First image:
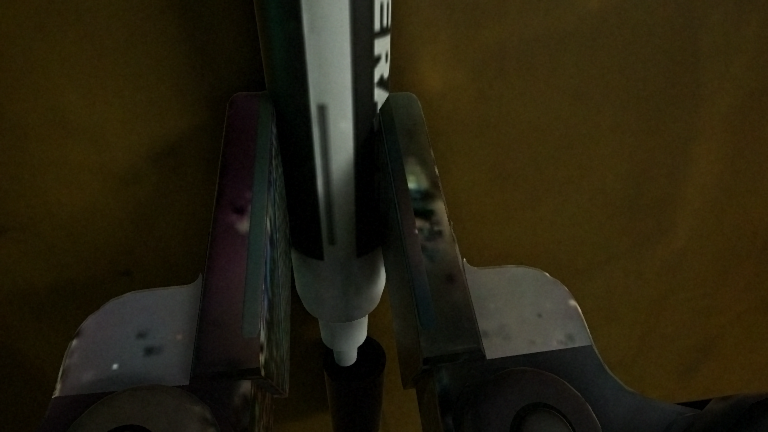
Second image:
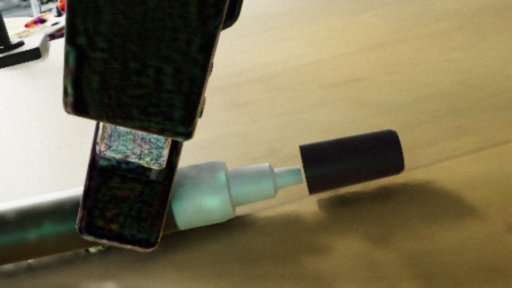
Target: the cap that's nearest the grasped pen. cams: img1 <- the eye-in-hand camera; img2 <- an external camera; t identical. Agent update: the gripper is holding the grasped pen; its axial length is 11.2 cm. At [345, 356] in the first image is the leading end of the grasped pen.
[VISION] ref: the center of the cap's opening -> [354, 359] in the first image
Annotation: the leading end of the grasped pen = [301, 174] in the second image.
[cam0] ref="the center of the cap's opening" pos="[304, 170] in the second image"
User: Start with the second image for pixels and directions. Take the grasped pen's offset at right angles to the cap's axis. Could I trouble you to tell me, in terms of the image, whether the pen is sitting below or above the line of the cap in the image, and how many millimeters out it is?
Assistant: Below, 0.9 mm

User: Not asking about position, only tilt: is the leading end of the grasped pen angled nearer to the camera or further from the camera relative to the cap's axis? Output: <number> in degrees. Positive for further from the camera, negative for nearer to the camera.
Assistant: 1

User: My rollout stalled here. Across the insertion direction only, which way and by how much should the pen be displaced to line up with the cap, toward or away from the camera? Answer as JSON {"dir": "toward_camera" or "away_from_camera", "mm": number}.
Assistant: {"dir": "away_from_camera", "mm": 1.8}

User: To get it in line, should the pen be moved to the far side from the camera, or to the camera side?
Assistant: To the far side from the camera, 1.8 mm.
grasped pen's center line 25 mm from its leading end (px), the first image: [340, 274]
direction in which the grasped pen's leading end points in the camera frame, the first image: [-0.02, 0.83, 0.56]
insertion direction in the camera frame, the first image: [-0.02, 0.84, 0.55]
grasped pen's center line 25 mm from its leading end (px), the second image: [213, 192]
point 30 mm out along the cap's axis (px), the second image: [199, 192]
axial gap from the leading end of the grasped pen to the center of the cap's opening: 0.9 mm
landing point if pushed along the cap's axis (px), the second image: [304, 173]
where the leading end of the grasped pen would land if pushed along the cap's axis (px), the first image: [345, 359]

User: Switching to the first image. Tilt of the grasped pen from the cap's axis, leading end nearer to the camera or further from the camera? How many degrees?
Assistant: 1° further

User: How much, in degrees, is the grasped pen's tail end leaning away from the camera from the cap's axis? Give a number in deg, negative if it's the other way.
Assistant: -1
